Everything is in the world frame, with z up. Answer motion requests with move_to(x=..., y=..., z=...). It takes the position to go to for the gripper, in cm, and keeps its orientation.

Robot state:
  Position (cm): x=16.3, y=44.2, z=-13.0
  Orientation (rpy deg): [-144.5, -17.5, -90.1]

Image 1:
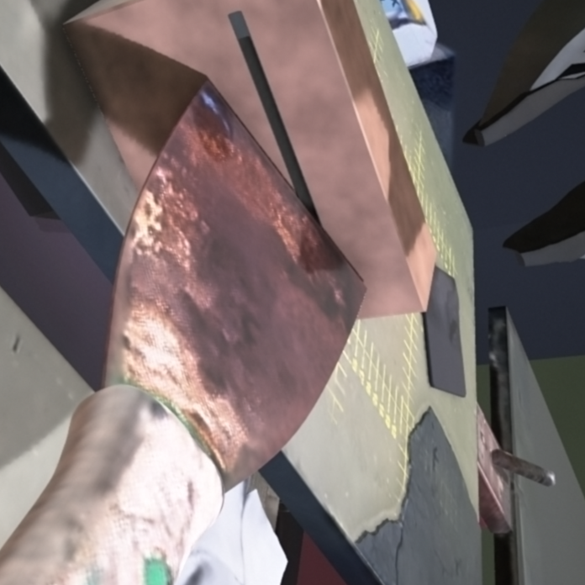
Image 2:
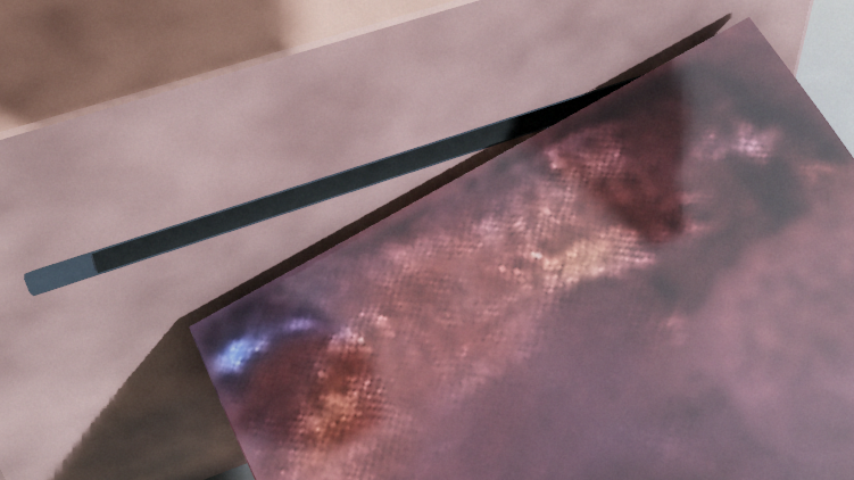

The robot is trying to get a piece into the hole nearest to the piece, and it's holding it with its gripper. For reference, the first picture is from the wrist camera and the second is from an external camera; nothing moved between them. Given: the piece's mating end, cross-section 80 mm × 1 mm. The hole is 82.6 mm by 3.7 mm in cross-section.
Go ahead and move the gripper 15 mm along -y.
move_to(x=16.3, y=42.7, z=-13.0)
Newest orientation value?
[-144.5, -17.5, -90.1]
